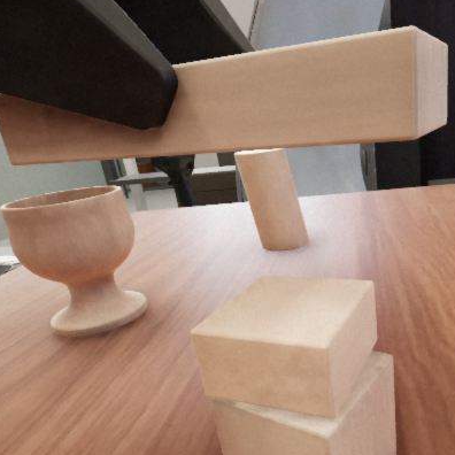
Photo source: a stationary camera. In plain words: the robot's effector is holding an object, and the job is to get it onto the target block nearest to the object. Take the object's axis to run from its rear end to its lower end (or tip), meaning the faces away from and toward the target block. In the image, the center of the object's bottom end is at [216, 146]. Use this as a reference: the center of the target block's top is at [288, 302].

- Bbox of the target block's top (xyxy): [184, 273, 376, 347]
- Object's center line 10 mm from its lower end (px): [207, 95]
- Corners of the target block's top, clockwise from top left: [184, 329], [262, 273], [376, 279], [326, 347]
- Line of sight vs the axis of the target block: 66 degrees
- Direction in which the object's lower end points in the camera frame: [0.09, 0.92, 0.37]
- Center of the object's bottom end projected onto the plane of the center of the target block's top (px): [242, 282]
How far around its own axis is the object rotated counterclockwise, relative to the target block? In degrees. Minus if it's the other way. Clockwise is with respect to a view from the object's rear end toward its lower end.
0
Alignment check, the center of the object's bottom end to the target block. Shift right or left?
Right
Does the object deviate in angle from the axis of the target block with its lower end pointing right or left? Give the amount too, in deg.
0 degrees
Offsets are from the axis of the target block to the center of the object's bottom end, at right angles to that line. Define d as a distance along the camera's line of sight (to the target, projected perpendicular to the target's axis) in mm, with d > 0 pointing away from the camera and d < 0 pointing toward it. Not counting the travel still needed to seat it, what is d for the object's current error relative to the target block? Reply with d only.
16.0
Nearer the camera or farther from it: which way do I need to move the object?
Nearer the camera.
